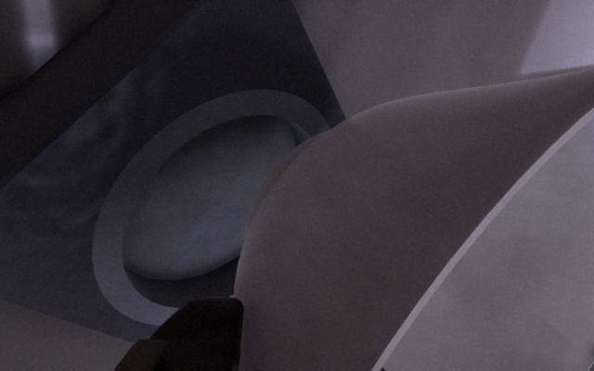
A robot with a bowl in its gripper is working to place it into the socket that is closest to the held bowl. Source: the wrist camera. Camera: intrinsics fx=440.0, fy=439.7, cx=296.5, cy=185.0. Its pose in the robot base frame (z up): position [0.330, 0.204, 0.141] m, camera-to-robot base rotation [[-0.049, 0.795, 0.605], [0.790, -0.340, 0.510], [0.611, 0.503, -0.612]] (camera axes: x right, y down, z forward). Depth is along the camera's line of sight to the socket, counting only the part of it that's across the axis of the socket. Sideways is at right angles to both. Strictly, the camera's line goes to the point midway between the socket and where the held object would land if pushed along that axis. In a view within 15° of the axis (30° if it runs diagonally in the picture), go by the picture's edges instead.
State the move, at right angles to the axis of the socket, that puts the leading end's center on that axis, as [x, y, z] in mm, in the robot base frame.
[21.4, -11.3, 0.0]
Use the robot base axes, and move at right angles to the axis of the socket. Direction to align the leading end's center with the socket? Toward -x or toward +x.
+x
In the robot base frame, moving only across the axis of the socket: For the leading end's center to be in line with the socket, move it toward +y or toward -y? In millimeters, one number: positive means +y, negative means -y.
-11.3
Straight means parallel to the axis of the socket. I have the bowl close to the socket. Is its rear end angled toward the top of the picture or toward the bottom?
Top
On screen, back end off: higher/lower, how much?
Higher, 2°
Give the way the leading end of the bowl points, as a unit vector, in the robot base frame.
[0.12, 0.04, -0.99]
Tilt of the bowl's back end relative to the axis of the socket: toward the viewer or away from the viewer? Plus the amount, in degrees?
7° toward
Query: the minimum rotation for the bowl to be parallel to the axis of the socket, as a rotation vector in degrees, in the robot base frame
[-3, 7, 0]
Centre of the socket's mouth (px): (235, 219)
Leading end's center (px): (323, 214)
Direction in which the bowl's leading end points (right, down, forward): [-0.58, -0.42, 0.70]
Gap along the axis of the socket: 34.2 mm
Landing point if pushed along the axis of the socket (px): (260, 161)
